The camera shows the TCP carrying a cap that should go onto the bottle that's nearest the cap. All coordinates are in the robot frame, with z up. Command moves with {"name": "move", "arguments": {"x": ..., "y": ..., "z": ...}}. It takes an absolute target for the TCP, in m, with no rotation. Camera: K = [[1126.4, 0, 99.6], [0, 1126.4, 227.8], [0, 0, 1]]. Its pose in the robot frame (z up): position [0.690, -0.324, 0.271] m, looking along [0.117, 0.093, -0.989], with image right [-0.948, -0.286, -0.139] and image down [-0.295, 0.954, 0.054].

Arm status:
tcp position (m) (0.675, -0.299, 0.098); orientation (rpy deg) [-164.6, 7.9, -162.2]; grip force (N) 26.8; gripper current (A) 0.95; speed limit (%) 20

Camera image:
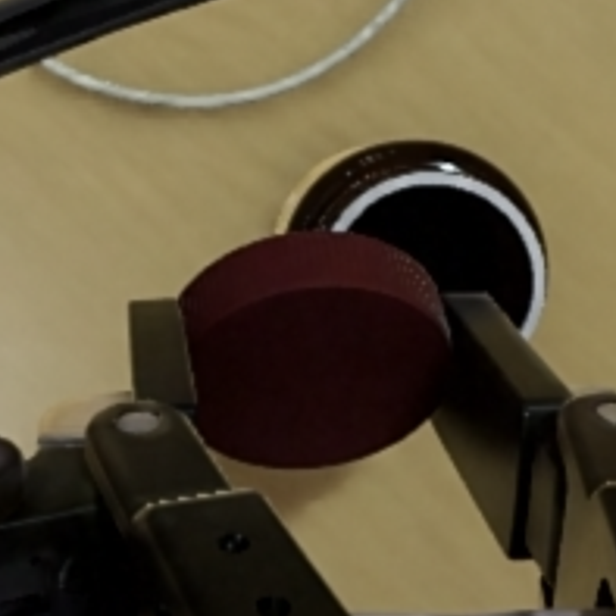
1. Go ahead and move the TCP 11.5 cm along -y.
{"name": "move", "arguments": {"x": 0.675, "y": -0.414, "z": 0.098}}
